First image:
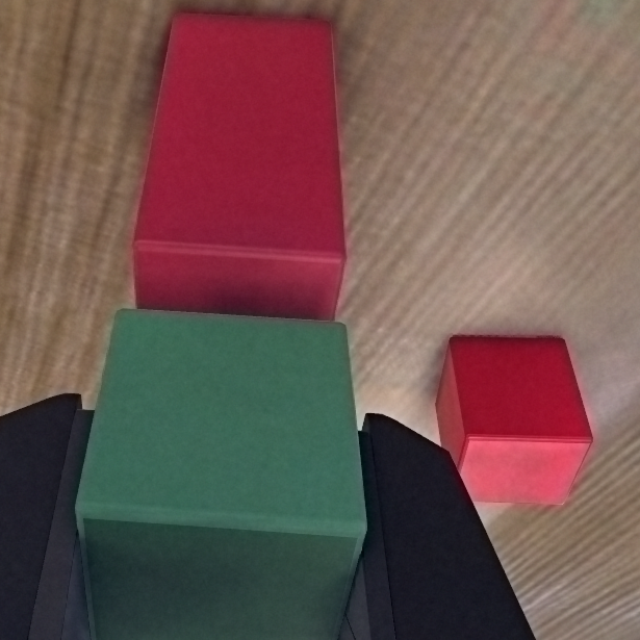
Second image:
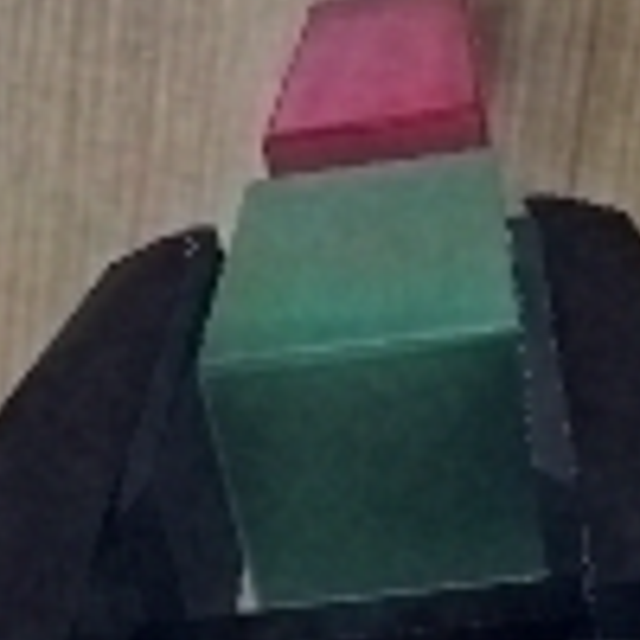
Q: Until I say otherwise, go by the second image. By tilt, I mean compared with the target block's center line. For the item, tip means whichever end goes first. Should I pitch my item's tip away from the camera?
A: Yes.

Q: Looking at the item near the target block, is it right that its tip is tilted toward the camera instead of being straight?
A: Yes

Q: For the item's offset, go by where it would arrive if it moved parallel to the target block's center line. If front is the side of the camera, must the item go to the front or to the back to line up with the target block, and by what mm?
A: To the back, 1 mm.
